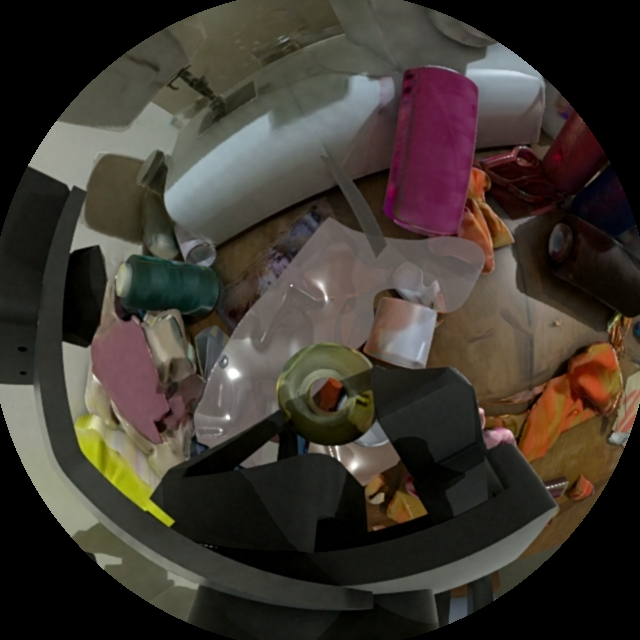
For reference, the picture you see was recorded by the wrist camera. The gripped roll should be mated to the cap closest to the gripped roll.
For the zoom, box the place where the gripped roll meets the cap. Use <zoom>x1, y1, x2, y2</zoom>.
<zoom>250, 240, 480, 470</zoom>
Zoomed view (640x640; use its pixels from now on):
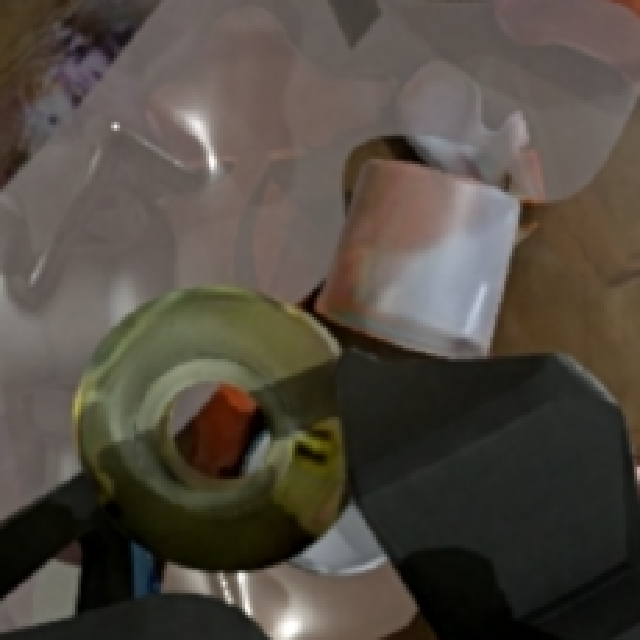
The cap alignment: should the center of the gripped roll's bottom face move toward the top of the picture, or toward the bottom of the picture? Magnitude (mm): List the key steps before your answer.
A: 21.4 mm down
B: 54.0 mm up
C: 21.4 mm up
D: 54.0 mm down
Leading end at [223, 427], cap at [328, 496]
Gap along the axis ≈ 20.0 mm
Pushed straight on, it lands at [252, 403]
Its miss has a component of 85.9 px toward the top of the picture
Scale that way ≈ 4.01 px/mm
Offset = 85.9 / 4.01 = 21.4 mm
Answer: A
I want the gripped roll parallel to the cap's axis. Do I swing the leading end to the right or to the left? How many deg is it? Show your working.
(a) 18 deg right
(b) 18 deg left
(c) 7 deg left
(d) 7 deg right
Leading end at [223, 427]
10 mm back along its center line: [211, 438]
If it were straight, that would be at [205, 442]
The difference has a component of 5.8 px to the right
At about 5.01 px/mm, that's 5.8 / 5.01 = 1.2 mm
Its rear end leans asin(1.2 / 10) = 7° that way, so its leading end points to the left
Answer: d
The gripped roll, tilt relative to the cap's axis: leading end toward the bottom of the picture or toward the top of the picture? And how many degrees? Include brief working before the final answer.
Leading end at [223, 427]
10 mm back along its center line: [211, 438]
If it were straight, that would be at [205, 442]
The difference has a component of 3.8 px toward the top of the picture
At about 4.95 px/mm, that's 3.8 / 4.95 = 0.8 mm
Its rear end leans asin(0.8 / 10) = 5° that way, so its leading end points toward the bottom of the picture
Answer: down, 5 deg
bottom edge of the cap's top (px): [322, 576]
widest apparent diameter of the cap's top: 184 px
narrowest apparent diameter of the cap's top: 165 px
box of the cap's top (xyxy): [238, 409, 422, 575]
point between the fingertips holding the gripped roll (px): [225, 440]
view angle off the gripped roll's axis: 18 deg
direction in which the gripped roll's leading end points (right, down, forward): [0.27, 0.10, 0.96]
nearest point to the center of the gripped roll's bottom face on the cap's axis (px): [309, 533]
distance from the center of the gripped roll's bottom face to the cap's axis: 28.5 mm
